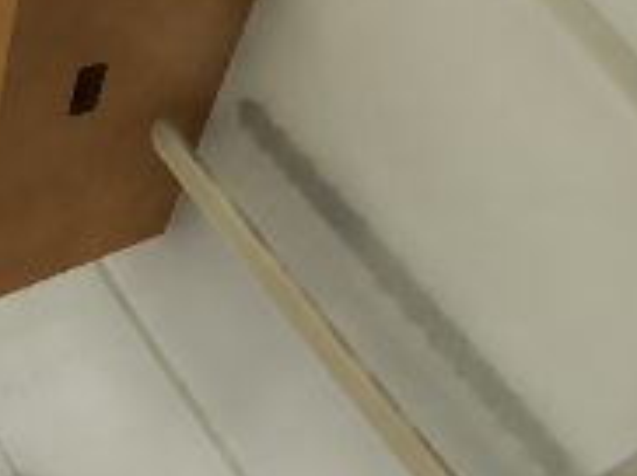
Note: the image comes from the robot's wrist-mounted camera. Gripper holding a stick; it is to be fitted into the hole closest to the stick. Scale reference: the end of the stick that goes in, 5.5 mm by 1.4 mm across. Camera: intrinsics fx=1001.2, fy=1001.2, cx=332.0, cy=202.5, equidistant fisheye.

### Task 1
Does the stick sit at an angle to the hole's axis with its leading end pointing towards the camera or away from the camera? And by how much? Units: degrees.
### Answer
1° away
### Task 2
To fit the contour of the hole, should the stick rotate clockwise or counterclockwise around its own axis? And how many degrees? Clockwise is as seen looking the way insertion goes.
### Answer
Can't tell exactly from this view: somewhere between 26° clockwise and 5° counterclockwise. I'd look again from closer, or from another side.
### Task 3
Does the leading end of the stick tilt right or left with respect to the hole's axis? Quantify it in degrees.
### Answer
0°
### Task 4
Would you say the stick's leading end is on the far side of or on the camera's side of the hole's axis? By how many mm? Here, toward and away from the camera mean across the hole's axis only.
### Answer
11.2 mm to the far side
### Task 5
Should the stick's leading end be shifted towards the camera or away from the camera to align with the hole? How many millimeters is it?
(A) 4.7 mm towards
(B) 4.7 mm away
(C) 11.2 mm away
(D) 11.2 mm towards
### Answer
D
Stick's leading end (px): (157, 127)
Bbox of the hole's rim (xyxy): [68, 63, 107, 115]
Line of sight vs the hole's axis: 56°
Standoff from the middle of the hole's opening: 3.2 mm
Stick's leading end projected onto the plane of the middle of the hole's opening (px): (143, 109)
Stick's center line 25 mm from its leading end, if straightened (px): (275, 275)
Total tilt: 1°
